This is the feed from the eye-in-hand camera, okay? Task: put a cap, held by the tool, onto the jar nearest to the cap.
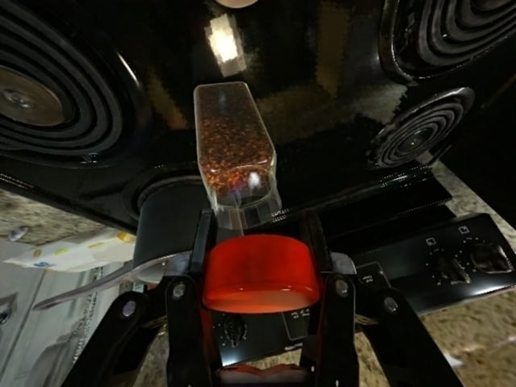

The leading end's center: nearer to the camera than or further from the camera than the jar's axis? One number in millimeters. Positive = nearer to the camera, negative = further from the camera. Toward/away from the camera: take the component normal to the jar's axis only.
8
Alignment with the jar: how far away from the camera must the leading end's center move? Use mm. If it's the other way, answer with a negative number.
8
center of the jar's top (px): (248, 214)
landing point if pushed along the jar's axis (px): (247, 209)
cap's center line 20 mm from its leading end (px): (260, 299)
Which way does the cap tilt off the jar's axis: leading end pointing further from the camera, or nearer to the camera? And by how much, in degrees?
further, 10 degrees
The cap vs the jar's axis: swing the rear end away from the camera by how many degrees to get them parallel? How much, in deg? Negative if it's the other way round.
10
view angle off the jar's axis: 63 degrees
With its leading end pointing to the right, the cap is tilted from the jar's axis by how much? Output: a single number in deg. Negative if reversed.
11
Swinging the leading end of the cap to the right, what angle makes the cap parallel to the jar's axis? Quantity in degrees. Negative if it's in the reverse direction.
-11
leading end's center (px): (259, 258)
